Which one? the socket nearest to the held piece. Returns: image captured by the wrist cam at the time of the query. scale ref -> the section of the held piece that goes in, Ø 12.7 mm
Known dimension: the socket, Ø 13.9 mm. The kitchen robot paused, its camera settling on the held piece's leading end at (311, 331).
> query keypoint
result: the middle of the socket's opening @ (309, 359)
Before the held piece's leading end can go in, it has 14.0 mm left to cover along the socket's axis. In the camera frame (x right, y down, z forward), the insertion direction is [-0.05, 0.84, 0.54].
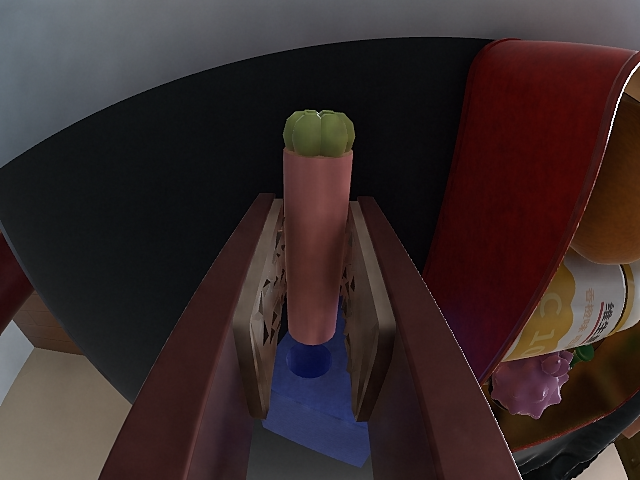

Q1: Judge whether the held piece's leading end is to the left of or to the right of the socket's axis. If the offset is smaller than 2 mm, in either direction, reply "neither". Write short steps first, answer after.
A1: Leading end at (311, 331), socket at (309, 359)
Gap along the axis ≈ 14.0 mm
Pushed straight in, it lands at (310, 360)
Its miss has a component of 1.3 px right
Scale that way ≈ 3.31 px/mm
Offset = 1.3 / 3.31 = 0.4 mm
=> neither

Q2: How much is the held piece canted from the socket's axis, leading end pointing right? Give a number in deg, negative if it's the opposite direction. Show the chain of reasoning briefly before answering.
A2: Leading end at (311, 331)
50 mm back along its center line: (318, 139)
If it were straight, that would be at (321, 142)
The difference has a component of 2.4 px left
At about 5.47 px/mm, that's 2.4 / 5.47 = 0.4 mm
Its tail end leans asin(0.4 / 50) = 0° that way
=> 0

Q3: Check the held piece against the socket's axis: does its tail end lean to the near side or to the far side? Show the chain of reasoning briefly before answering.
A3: If it were straight, the held piece would be seen about 40° from end-on
It's seen about 43° from end-on
Its tail end leans 43 - 40 = 3° to the far side, so its leading end points to the near side
=> Far side

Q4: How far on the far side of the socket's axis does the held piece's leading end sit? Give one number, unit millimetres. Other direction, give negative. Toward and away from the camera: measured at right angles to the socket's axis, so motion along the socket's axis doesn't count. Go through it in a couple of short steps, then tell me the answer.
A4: Leading end at (311, 331), socket at (309, 359)
Gap along the axis ≈ 14.0 mm
Pushed straight in, it lands at (310, 360)
Its miss has a component of 1.4 px to the near side
Scale that way ≈ 2.65 px/mm
Offset = 1.4 / 2.65 = 0.5 mm
=> -0.5

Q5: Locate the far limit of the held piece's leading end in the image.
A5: (312, 315)

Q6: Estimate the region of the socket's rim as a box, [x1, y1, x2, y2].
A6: [286, 341, 332, 378]

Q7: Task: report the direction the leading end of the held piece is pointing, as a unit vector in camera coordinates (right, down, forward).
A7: [-0.04, 0.86, 0.50]
